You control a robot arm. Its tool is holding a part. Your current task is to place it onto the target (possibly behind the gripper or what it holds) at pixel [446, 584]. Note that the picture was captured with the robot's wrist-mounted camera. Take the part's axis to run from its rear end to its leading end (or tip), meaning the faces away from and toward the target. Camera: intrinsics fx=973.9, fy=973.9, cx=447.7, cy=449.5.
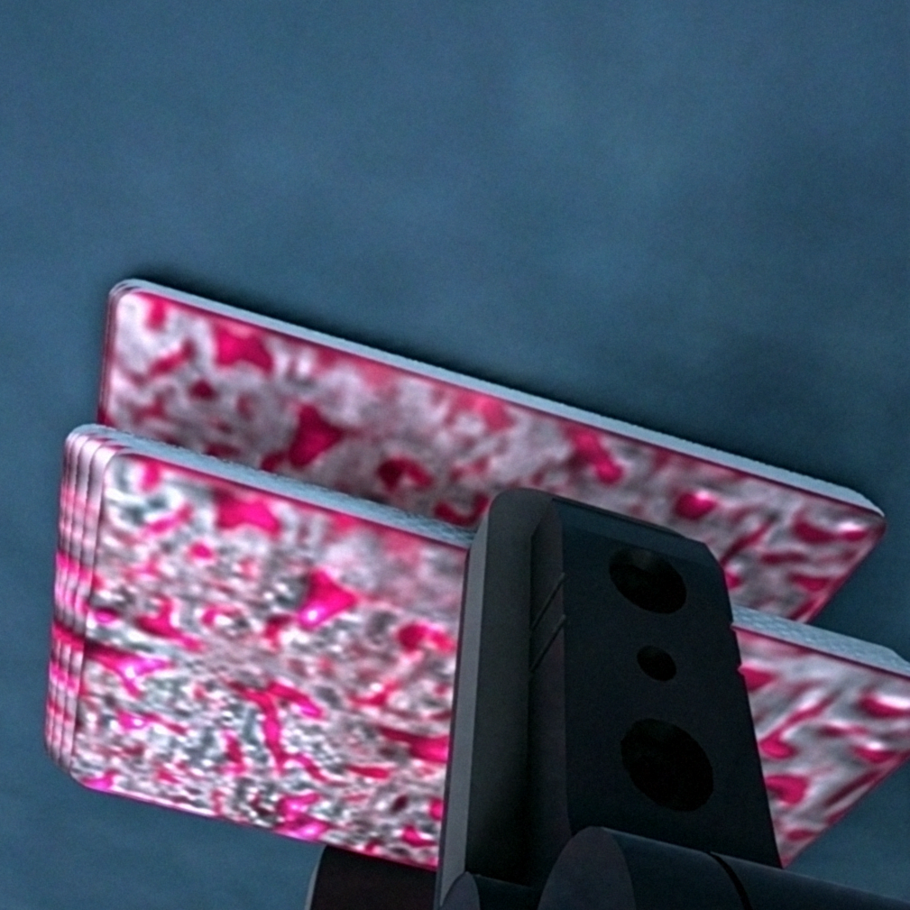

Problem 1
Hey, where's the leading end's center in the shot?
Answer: x=433, y=707
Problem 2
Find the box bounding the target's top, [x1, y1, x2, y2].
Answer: [76, 279, 902, 788]
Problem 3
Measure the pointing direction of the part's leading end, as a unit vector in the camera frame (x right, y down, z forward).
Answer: [0.09, -0.63, 0.77]
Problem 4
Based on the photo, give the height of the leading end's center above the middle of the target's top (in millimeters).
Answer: 14 mm
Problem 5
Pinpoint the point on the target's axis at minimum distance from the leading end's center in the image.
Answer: x=435, y=678
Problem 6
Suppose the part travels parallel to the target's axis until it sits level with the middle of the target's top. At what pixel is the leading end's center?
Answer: x=443, y=613
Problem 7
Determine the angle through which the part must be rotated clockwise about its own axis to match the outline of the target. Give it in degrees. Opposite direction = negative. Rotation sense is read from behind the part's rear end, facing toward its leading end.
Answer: 0
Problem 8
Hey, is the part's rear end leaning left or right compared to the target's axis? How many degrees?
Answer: 0°
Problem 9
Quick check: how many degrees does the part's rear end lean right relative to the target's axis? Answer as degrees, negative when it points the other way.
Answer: 0
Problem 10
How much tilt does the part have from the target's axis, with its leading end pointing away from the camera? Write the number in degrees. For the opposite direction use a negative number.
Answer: 0
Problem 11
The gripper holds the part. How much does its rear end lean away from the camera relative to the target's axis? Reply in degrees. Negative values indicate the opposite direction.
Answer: 0
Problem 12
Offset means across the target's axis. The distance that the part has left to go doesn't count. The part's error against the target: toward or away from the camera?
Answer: Away
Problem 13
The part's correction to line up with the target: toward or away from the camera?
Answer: Toward
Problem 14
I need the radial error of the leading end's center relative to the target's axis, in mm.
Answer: 5 mm
